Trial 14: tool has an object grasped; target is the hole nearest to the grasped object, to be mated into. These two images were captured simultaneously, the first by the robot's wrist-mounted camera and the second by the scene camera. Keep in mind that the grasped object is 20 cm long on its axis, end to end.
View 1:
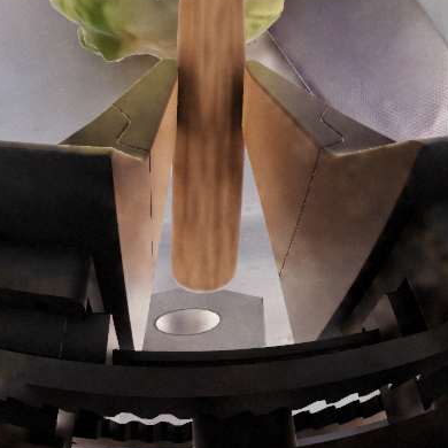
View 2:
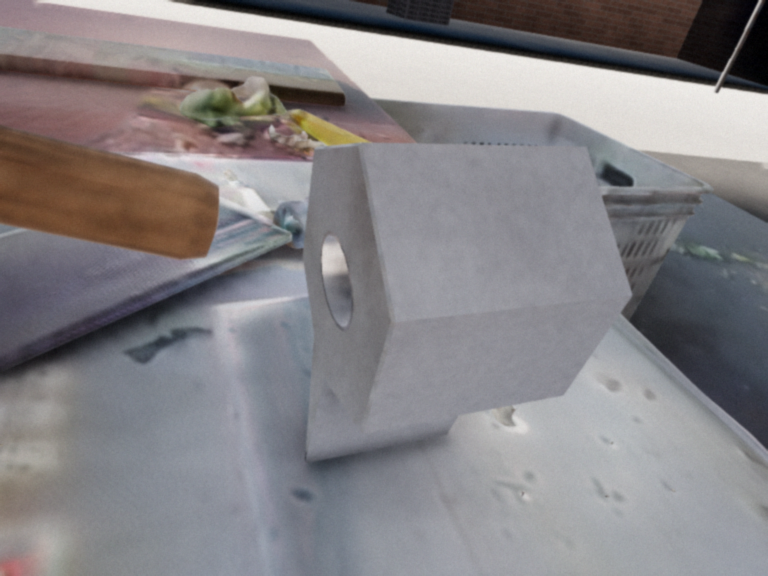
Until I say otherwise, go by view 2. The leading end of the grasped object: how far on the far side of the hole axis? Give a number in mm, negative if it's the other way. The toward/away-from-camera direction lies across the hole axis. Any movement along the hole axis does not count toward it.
-0.2
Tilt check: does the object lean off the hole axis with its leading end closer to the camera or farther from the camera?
farther
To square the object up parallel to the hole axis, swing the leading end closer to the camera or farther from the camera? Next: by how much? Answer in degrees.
3° closer
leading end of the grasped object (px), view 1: (203, 281)
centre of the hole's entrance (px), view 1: (187, 321)
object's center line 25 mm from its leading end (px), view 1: (205, 222)
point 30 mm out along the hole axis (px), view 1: (180, 253)
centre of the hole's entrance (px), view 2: (335, 280)
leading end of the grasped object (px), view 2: (216, 222)
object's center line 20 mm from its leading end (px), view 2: (105, 197)
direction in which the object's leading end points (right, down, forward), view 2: [0.89, 0.18, 0.41]
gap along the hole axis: 23.7 mm
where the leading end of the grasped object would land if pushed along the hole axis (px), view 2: (331, 218)
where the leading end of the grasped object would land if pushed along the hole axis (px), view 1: (208, 336)
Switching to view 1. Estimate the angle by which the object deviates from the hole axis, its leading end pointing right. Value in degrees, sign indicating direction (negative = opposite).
-5
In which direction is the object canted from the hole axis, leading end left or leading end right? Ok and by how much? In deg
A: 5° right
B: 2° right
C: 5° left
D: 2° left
C
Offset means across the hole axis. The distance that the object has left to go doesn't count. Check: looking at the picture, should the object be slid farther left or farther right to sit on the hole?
Farther left
